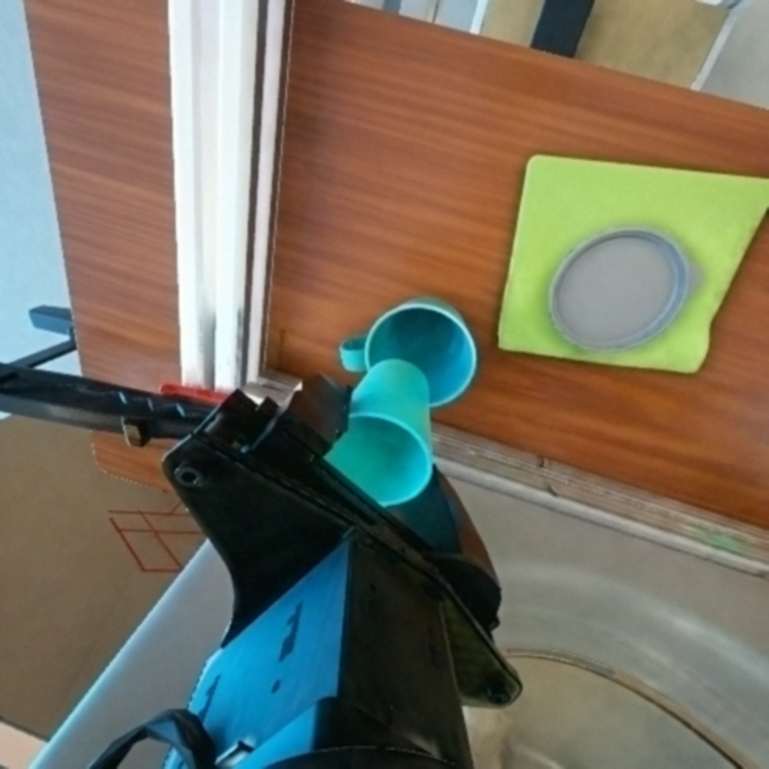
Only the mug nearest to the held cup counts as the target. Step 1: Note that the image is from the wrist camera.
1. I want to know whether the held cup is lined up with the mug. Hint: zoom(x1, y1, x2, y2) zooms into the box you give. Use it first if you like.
zoom(330, 270, 570, 510)
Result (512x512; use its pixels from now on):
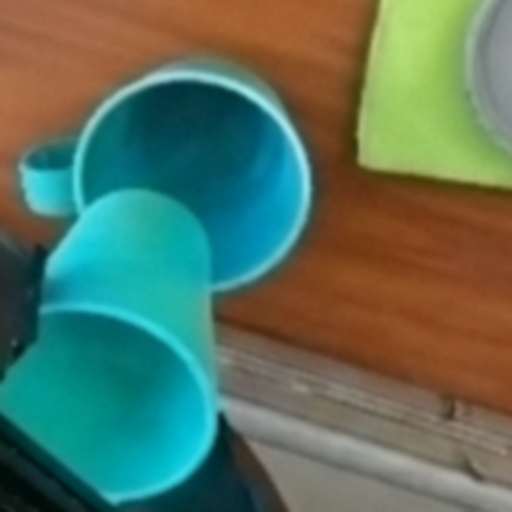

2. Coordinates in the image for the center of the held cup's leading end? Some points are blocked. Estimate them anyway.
(141, 249)

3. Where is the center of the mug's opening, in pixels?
(188, 190)

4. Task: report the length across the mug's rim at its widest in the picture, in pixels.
224 px

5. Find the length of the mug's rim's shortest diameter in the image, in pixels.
204 px

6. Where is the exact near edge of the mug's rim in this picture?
(225, 87)

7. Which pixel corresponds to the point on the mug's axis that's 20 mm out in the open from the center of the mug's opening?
(177, 225)

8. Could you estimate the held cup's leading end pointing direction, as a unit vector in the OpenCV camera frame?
[0.19, -0.49, 0.85]

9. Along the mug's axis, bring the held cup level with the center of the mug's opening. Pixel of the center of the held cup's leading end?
(161, 198)

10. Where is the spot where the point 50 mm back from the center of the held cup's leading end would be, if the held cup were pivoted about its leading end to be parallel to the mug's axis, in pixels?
(88, 384)

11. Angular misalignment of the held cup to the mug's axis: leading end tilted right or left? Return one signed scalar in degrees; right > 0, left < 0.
-2

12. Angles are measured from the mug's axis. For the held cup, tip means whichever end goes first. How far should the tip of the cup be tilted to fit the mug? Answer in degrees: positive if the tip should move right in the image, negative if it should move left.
+2°

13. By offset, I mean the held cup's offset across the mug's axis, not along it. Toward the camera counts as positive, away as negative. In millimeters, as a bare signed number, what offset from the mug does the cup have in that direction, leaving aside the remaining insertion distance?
-4.5

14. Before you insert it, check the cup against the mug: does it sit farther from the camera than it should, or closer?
Farther

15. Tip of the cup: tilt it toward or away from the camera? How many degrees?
Away, 3°
